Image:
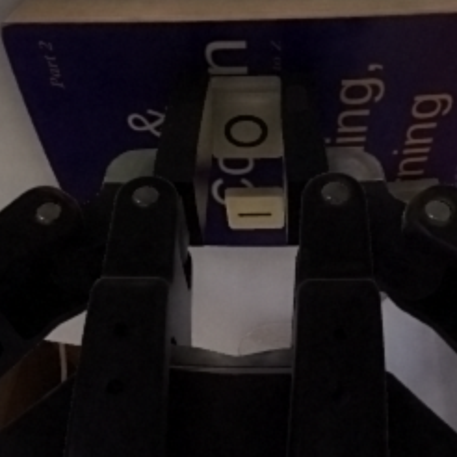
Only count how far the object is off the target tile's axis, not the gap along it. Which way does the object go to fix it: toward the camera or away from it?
Toward the camera, 2.0 mm.
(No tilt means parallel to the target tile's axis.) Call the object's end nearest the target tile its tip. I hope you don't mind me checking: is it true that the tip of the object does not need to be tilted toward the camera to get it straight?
No
